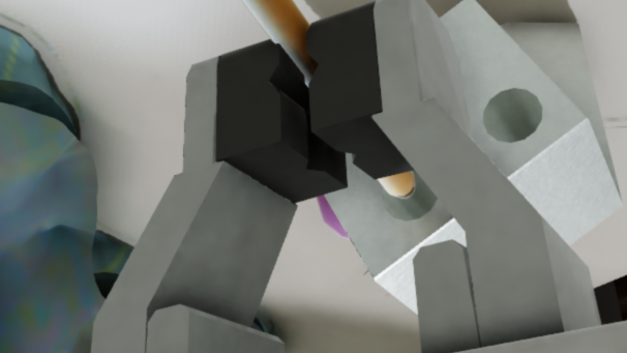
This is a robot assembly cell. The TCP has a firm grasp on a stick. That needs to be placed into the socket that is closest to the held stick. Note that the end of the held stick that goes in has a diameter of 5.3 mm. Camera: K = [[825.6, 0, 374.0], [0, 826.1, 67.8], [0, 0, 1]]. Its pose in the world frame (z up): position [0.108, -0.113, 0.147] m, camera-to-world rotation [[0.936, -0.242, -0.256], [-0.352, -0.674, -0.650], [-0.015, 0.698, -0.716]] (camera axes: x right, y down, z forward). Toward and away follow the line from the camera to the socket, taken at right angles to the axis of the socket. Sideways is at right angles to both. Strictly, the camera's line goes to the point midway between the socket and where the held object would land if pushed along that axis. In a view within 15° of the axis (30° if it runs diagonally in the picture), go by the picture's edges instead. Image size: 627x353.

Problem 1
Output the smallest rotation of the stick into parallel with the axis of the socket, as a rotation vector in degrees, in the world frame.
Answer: [11, 1, -2]
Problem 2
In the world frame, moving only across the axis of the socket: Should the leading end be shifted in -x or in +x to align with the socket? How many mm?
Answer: 0.1 mm +x
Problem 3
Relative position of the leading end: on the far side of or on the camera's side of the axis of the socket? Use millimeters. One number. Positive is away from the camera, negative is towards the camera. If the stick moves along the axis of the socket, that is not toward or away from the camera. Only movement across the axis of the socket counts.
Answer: -0.4
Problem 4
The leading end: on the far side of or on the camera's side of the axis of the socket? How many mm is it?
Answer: 0.4 mm to the camera's side
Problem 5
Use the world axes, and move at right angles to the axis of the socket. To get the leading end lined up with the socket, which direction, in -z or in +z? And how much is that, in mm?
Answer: 0.5 mm -z
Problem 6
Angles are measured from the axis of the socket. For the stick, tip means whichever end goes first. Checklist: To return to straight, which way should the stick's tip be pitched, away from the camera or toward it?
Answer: The tip should be pitched 11° away from the camera.
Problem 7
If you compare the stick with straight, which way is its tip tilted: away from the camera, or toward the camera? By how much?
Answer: Toward the camera, 11 degrees
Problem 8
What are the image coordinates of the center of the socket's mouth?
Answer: [410, 191]
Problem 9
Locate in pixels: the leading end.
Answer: [405, 190]
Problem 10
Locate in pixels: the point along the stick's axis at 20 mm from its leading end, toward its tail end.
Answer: [350, 114]
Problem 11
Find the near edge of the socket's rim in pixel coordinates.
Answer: [428, 212]
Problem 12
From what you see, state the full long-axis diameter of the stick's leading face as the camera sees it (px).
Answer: 28
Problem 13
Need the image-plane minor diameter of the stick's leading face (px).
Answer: 20
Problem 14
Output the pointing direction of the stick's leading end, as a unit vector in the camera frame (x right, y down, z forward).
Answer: [0.42, 0.64, 0.64]
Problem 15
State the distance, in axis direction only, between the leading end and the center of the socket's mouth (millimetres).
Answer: 1.9
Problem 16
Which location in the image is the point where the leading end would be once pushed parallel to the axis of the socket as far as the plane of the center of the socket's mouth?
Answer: [410, 194]
